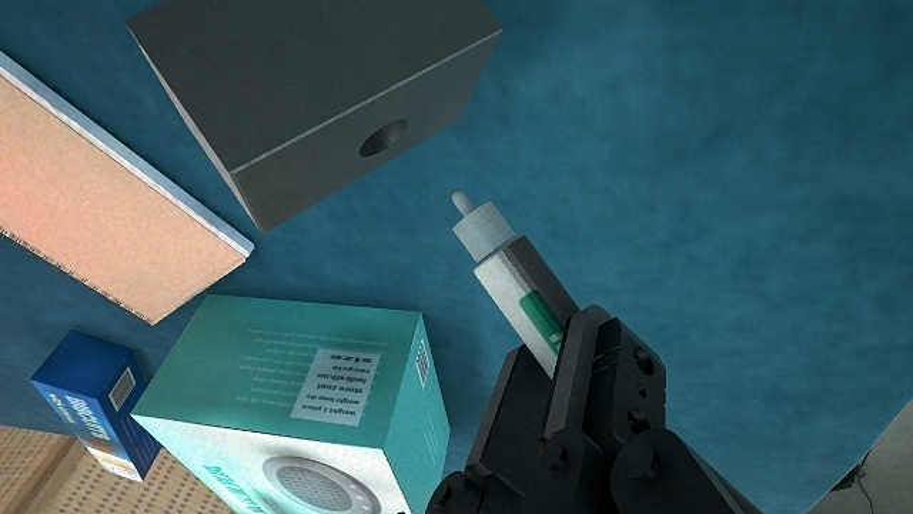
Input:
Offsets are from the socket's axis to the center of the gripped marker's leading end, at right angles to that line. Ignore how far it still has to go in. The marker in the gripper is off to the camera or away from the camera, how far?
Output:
To the camera, 17.7 mm.
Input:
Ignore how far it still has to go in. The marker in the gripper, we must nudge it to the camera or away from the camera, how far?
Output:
Away from the camera, 17.7 mm.
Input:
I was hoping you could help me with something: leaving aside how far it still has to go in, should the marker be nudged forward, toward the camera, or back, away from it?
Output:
back
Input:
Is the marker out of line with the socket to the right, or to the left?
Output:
right
